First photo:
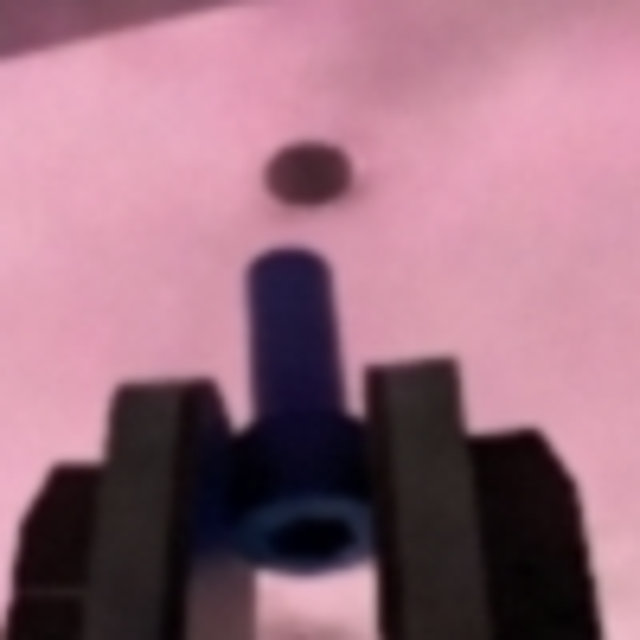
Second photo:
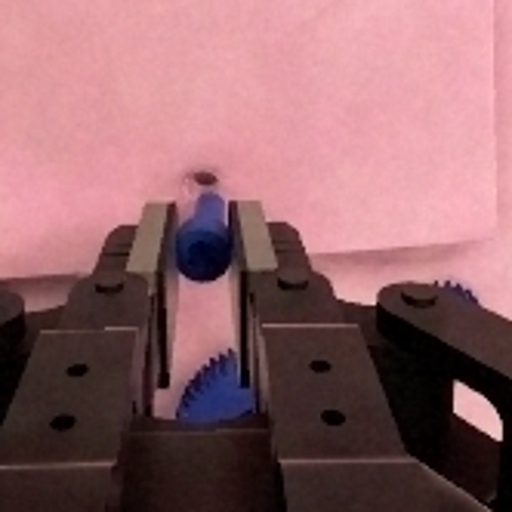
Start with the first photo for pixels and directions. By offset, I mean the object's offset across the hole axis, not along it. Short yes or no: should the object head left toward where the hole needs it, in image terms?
No
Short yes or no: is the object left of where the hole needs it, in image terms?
Yes
